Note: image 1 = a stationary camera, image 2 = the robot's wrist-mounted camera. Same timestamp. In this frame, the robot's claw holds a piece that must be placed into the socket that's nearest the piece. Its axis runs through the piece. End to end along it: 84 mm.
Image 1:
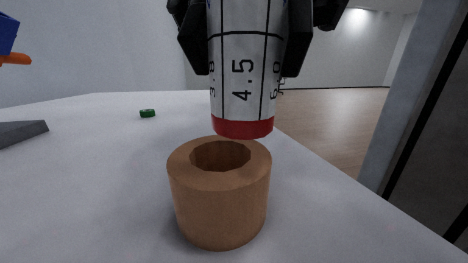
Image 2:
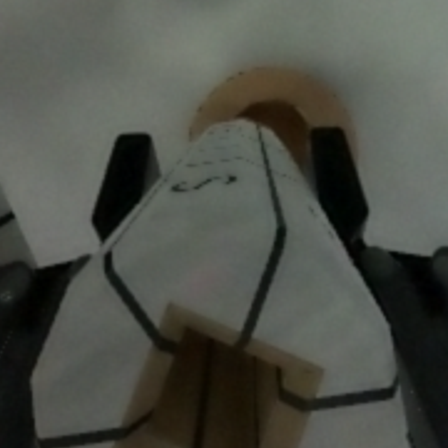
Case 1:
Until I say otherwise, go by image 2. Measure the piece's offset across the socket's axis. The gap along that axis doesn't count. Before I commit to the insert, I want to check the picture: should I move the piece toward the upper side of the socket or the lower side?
Move it toward the upper side in the picture.

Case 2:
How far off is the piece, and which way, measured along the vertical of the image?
2 mm toward the bottom

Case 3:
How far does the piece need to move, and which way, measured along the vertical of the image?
2 mm toward the top

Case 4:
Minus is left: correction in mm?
11 mm

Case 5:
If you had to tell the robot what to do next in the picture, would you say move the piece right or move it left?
I'd say move it right.

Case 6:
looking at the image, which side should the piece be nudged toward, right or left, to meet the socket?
right
